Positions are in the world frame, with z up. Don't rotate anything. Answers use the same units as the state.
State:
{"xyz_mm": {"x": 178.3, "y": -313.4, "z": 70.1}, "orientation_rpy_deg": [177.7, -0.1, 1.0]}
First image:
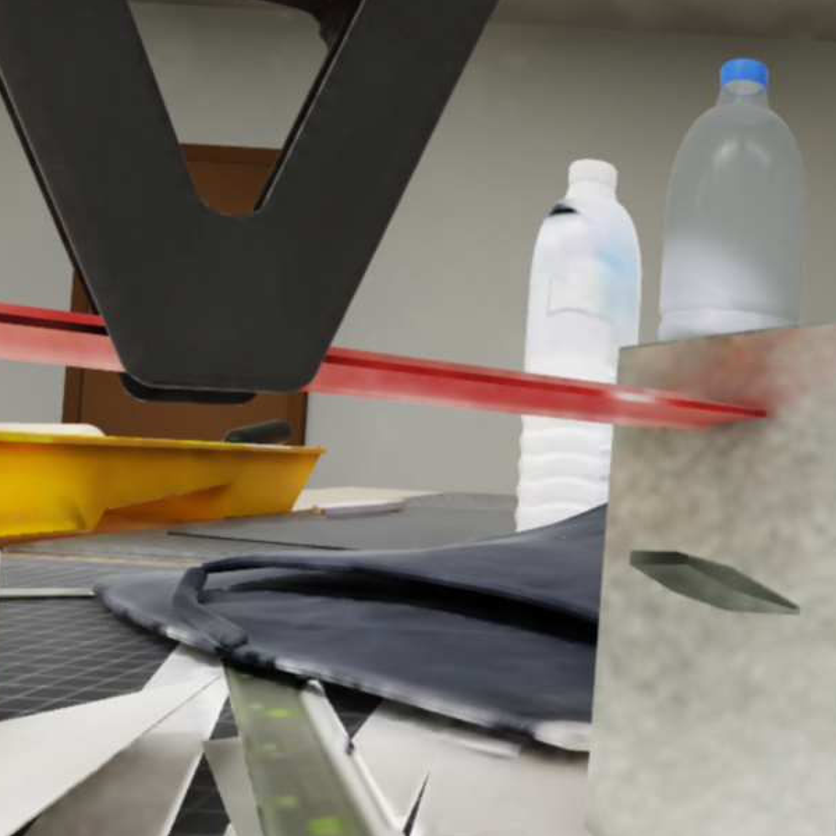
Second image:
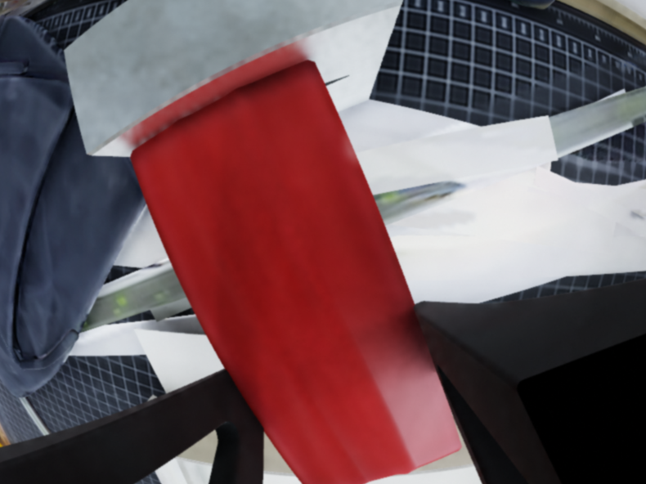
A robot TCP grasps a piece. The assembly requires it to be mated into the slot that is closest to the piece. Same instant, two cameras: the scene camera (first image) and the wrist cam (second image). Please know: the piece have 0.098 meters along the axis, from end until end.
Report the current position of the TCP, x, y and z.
{"x": 178.3, "y": -313.4, "z": 70.1}

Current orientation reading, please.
[177.7, -0.1, 1.0]
